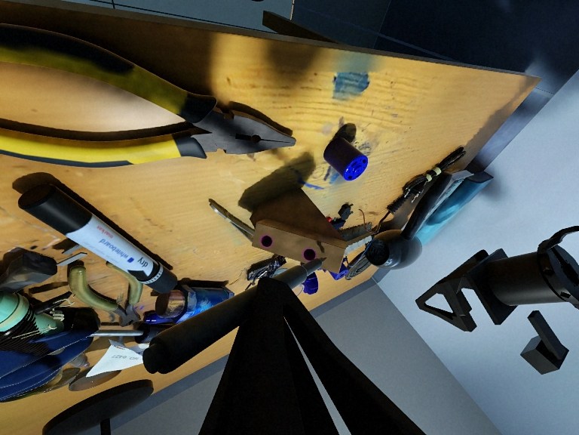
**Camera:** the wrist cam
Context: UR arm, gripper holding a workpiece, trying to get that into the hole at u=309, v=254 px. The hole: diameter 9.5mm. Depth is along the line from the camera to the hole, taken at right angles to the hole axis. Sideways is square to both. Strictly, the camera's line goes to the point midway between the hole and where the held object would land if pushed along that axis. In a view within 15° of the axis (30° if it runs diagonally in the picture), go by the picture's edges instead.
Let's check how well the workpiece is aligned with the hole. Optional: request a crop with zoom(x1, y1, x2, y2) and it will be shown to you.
zoom(260, 210, 360, 310)
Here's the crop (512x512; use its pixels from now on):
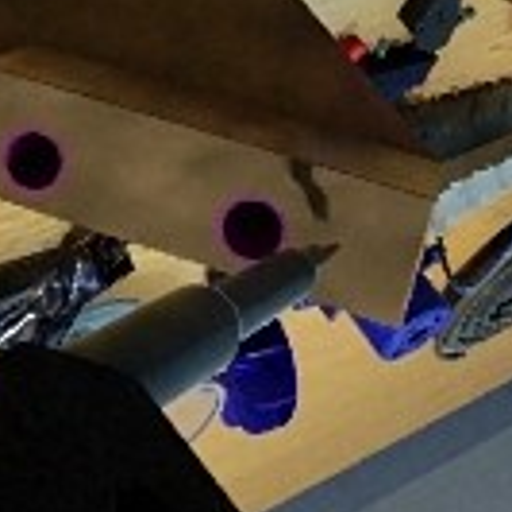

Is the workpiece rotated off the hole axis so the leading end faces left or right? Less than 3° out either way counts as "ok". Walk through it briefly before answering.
Leading end at (335, 248)
50 mm back along its center line: (191, 333)
If it were straight, that would be at (289, 384)
The difference has a component of 111.2 px left
At about 9.07 px/mm, that's 111.2 / 9.07 = 12.3 mm
Its tail end leans asin(12.3 / 50) = 14° that way, so its leading end points right
So: right
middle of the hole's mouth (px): (252, 230)
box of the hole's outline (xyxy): [222, 200, 282, 259]
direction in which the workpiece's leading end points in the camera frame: [0.47, -0.03, 0.88]
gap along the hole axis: 2.1 mm
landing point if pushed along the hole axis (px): (336, 244)
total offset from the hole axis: 13.1 mm
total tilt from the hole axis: 14°
